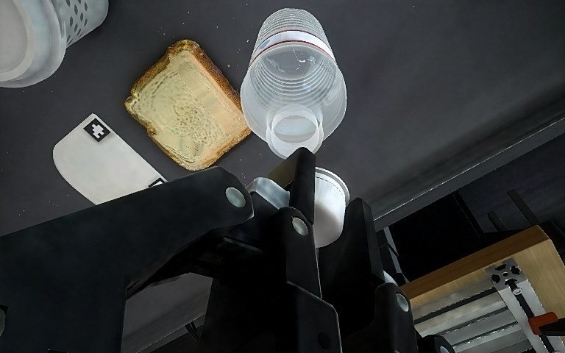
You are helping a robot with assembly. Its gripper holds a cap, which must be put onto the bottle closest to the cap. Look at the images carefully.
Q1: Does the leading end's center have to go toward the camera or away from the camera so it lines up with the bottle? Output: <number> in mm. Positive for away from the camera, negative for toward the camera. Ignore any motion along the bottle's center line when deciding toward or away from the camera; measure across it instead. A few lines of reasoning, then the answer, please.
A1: Leading end at [313, 193], bottle at [295, 137]
Gap along the axis ≈ 38.2 mm
Pushed straight on, it lands at [307, 146]
Its miss has a component of 9.6 px away from the camera
Scale that way ≈ 1.92 px/mm
Offset = 9.6 / 1.92 = 5.0 mm
Answer: -5.0

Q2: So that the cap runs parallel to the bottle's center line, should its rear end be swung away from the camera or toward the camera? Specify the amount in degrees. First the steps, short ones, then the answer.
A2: If it were straight, the cap would be seen about 36° from end-on
It's seen about 43° from end-on
Its rear end leans 43 - 36 = 7° away from the camera, so its leading end points toward the camera
Answer: toward, 7°

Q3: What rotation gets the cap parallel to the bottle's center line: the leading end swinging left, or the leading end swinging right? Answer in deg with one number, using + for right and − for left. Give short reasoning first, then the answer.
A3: Leading end at [313, 193]
10 mm back along its center line: [308, 212]
If it were straight, that would be at [314, 210]
The difference has a component of 6.2 px left
At about 2.8 px/mm, that's 6.2 / 2.8 = 2.2 mm
Its rear end leans asin(2.2 / 10) = 13° that way, so its leading end points right
Answer: -13

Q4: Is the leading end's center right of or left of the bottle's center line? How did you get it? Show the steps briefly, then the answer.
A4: Leading end at [313, 193], bottle at [295, 137]
Gap along the axis ≈ 38.2 mm
Pushed straight on, it lands at [307, 146]
Its miss has a component of 11.4 px right
Scale that way ≈ 2.16 px/mm
Offset = 11.4 / 2.16 = 5.3 mm
Answer: right

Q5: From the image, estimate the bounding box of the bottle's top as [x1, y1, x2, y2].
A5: [271, 115, 319, 158]

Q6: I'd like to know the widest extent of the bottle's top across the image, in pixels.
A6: 48 px

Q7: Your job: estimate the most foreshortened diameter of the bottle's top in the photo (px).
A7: 42 px

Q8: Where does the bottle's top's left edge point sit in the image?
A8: [271, 139]

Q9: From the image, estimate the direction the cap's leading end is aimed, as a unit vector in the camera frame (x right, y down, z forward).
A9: [0.21, -0.63, 0.74]

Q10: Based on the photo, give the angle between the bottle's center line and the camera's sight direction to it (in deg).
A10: 27°

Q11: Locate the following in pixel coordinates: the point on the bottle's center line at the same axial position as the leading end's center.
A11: [298, 184]
